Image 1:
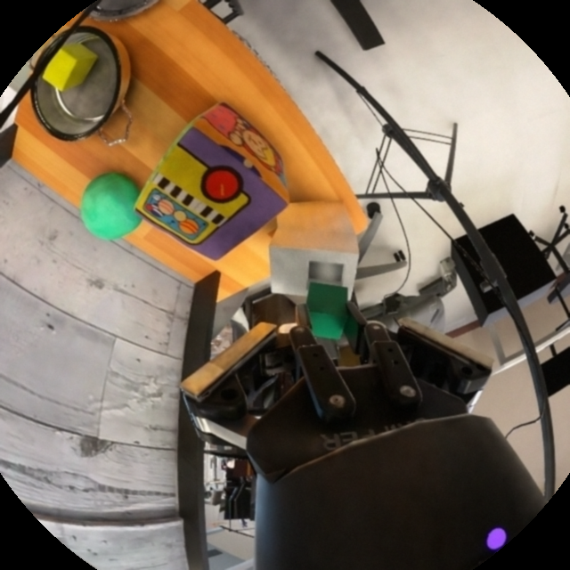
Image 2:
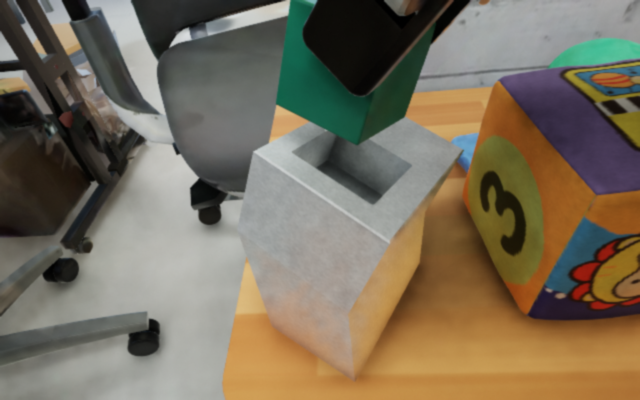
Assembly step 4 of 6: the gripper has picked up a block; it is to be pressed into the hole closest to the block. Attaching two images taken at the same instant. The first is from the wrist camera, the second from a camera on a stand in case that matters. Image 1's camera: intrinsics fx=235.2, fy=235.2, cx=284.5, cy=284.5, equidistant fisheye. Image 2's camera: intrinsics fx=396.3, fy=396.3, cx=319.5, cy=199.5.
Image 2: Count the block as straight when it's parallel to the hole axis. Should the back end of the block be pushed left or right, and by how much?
Right, 5.9°
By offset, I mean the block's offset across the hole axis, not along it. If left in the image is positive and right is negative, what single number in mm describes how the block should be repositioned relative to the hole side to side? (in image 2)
-9 mm
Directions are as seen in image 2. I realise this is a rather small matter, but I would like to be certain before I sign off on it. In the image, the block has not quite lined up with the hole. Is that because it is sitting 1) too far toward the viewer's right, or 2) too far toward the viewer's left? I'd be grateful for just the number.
2
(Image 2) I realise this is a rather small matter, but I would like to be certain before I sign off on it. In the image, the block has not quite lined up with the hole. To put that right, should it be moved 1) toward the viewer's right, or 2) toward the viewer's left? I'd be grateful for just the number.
1
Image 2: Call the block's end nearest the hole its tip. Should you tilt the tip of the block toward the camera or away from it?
away
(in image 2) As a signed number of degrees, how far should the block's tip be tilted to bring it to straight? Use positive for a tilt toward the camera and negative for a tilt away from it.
-2.9°
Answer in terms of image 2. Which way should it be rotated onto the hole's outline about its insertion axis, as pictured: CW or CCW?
CCW
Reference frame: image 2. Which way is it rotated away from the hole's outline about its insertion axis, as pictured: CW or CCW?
CW
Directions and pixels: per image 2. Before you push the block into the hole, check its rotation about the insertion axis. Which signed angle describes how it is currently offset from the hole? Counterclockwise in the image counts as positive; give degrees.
-3.0°
